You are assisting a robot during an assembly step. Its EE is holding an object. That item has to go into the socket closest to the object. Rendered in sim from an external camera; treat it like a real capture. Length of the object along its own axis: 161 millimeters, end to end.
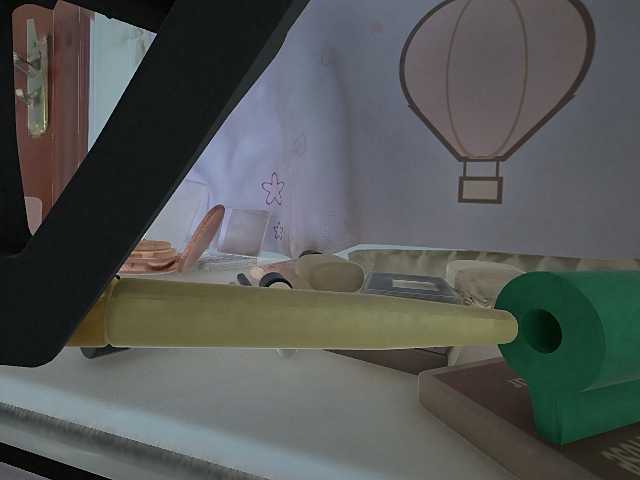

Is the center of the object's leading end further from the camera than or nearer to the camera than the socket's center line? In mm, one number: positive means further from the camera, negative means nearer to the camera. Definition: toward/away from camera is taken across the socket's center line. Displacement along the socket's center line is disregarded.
-2

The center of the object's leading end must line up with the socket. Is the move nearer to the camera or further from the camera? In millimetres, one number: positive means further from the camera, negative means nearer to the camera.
2

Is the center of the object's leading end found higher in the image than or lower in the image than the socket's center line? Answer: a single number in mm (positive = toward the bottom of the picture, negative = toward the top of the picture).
-2

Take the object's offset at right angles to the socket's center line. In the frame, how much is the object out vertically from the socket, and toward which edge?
2 mm, toward the top edge

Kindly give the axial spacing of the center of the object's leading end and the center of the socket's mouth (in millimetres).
12

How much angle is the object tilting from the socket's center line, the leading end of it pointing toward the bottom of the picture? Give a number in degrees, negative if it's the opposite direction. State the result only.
5.6

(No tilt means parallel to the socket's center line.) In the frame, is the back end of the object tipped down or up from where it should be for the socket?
up

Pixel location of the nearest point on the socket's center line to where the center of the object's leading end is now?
(504, 334)

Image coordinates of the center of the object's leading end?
(508, 326)

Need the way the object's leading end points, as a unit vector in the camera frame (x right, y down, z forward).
[0.95, 0.10, 0.31]

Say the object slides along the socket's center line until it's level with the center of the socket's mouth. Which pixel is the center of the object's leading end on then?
(545, 323)

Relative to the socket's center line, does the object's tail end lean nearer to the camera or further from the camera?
further

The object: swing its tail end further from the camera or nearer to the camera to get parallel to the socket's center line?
nearer

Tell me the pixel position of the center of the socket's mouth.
(540, 330)

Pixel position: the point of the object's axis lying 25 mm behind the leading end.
(413, 323)

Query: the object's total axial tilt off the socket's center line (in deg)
6.5
